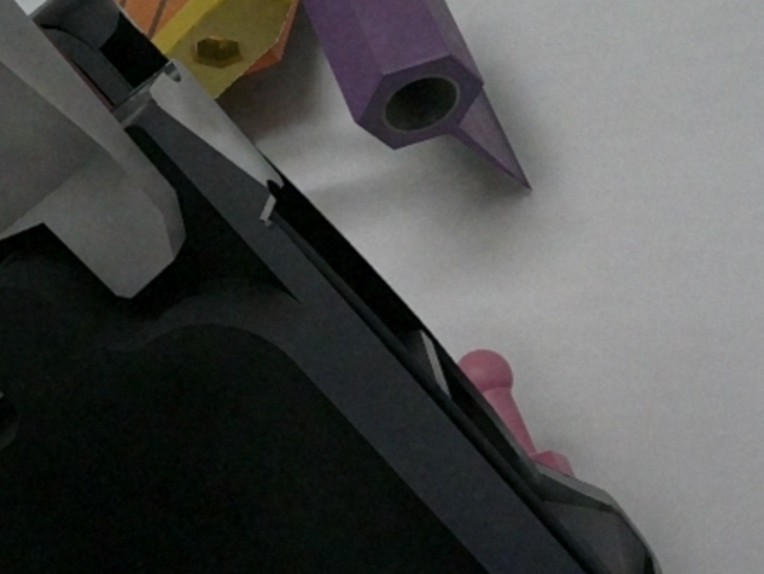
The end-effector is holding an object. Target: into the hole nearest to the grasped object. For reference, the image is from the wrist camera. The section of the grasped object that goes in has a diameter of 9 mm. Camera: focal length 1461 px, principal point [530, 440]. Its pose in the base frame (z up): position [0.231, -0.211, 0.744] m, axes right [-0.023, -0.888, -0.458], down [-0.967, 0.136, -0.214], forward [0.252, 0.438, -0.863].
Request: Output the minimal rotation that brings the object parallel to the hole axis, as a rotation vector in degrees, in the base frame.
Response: [0, 1, 0]
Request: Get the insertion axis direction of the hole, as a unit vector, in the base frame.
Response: [0.92, 0.39, 0.00]
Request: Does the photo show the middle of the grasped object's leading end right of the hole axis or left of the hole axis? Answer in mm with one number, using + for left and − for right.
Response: +8.1
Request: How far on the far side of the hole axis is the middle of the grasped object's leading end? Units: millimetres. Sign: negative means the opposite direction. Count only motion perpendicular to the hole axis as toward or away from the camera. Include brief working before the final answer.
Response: Leading end at [471, 354], hole at [421, 104]
Gap along the axis ≈ 33.3 mm
Pushed straight in, it lands at [396, 181]
Its miss has a component of 60.9 px farther from the camera
Scale that way ≈ 3.98 px/mm
Offset = 60.9 / 3.98 = 15.3 mm
Answer: +15.3
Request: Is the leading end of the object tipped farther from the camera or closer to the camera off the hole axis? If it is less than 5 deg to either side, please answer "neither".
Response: neither
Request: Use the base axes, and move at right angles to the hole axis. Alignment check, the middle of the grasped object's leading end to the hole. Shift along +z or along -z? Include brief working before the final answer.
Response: Move right ≈ 8.1 mm, along [0.37, -0.87, -0.33]
Move farther from the camera ≈ -15.3 mm, along [-0.13, 0.30, -0.95]
z: 8.1 × -0.33 + -15.3 × -0.95 = 11.9 mm
Answer: +z
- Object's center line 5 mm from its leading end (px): [484, 382]
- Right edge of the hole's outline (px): [455, 88]
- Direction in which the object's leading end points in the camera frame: [-0.37, -0.84, 0.39]
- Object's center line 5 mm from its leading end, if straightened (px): [483, 382]
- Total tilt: 1 deg
